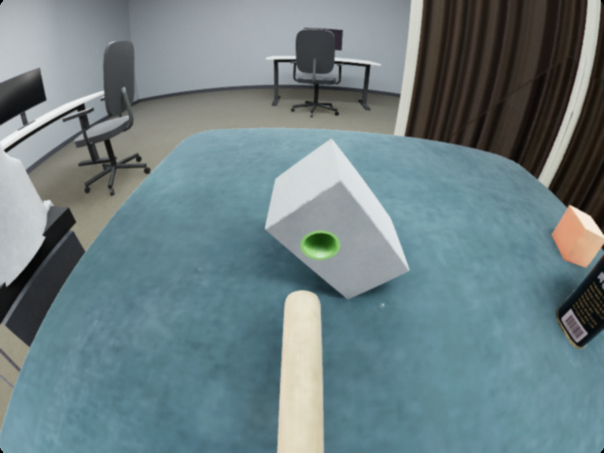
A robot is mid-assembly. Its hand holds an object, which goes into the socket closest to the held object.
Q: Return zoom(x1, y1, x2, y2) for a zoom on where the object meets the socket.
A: zoom(180, 190, 400, 410)
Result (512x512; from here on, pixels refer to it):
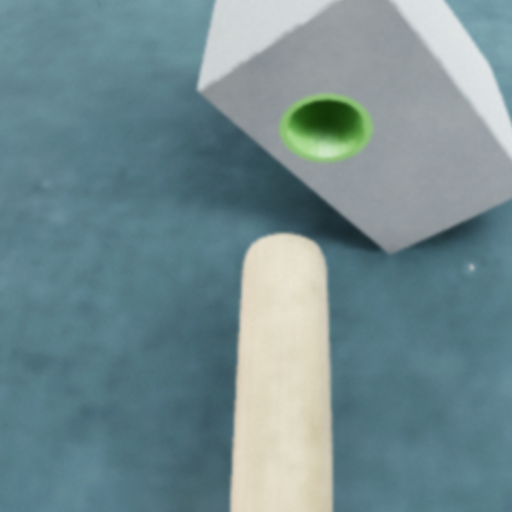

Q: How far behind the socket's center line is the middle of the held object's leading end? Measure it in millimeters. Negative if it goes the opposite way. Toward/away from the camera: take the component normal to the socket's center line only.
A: -2.0

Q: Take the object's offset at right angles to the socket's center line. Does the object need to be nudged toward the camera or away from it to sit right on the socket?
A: Away from it

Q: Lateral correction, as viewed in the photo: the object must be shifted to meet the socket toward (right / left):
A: Right

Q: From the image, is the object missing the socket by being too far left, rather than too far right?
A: Yes
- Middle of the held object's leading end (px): (285, 249)
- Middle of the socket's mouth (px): (326, 129)
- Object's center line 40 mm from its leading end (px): (280, 453)
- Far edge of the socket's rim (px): (325, 157)
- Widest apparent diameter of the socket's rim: 79 px
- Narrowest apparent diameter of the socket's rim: 57 px
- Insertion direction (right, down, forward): [0.02, -0.64, 0.77]
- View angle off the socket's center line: 44°
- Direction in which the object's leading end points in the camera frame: [0.02, -0.62, 0.78]
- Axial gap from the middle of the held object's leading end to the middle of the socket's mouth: 34.8 mm
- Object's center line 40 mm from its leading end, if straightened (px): (280, 454)
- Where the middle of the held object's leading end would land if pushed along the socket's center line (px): (288, 124)
